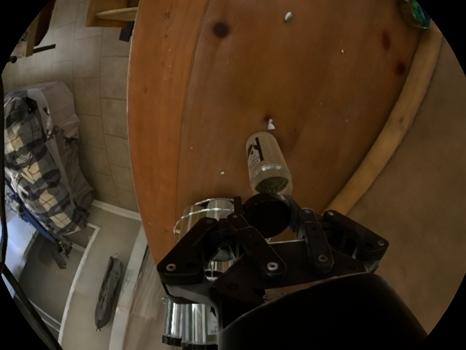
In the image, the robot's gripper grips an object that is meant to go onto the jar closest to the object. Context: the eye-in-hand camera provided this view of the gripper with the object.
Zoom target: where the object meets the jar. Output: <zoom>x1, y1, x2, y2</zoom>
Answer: <zoom>210, 170, 310, 270</zoom>
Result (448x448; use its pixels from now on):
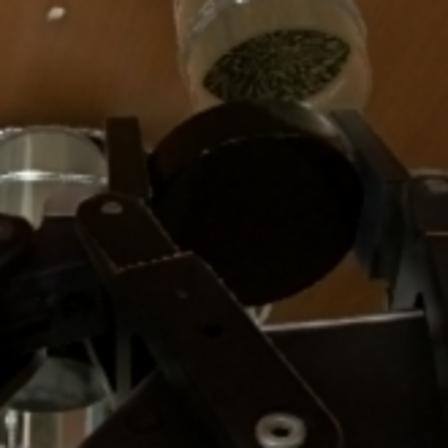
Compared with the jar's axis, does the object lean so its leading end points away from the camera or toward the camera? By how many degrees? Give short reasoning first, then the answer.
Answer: If it were straight, the object would be seen about 52° from end-on
It's seen about 40° from end-on
Its tail end leans 52 - 40 = 12° toward the camera, so its leading end points away from the camera
Answer: Away, 12°
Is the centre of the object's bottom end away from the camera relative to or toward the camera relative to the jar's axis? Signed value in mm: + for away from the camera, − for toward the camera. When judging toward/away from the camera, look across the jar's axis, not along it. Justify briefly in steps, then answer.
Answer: Leading end at (244, 190), jar at (283, 95)
Gap along the axis ≈ 18.0 mm
Pushed straight on, it lands at (234, 126)
Its miss has a component of 19.9 px away from the camera
Scale that way ≈ 3.16 px/mm
Offset = 19.9 / 3.16 = 6.3 mm
Answer: 6.3
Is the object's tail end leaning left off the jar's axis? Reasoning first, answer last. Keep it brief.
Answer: Leading end at (244, 190)
10 mm back along its center line: (254, 222)
If it were straight, that would be at (250, 230)
The difference has a component of 5.7 px right
At about 5.12 px/mm, that's 5.7 / 5.12 = 1.1 mm
Its tail end leans asin(1.1 / 10) = 6° that way, so its leading end points left
Answer: No
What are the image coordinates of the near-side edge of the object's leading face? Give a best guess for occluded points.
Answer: (222, 102)
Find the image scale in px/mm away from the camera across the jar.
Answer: 3.3
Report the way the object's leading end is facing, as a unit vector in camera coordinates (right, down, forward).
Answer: [-0.05, -0.44, 0.90]
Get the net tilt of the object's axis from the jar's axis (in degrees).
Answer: 14°
